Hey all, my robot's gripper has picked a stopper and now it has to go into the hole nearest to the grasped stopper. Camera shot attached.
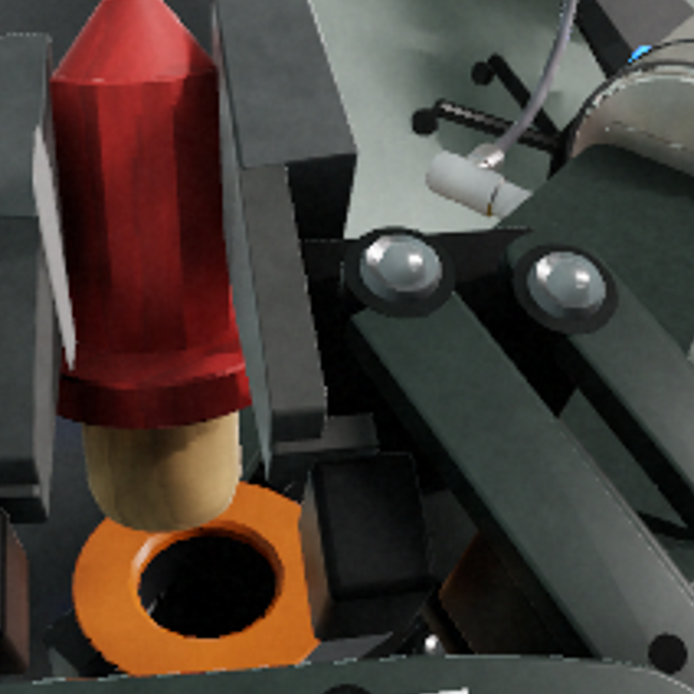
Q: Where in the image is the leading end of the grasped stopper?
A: (165, 495)
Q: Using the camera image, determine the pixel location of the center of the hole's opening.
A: (206, 576)
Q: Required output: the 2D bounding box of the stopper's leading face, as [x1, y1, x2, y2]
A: [94, 458, 237, 538]
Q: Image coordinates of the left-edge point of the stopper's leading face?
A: (94, 500)
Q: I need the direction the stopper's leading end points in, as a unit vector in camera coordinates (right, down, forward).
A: [0.04, 0.95, 0.29]
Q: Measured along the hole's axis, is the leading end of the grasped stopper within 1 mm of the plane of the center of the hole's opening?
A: no
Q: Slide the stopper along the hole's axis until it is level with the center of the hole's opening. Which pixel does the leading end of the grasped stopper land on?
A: (176, 579)
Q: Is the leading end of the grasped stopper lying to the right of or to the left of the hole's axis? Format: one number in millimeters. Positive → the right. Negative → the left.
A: -3.1
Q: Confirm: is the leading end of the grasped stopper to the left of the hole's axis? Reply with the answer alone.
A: yes
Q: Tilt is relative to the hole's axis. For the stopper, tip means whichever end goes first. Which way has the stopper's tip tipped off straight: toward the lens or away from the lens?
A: Toward the lens, by 15°.
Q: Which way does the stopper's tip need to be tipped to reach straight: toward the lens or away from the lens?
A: Away from the lens, by 15°.
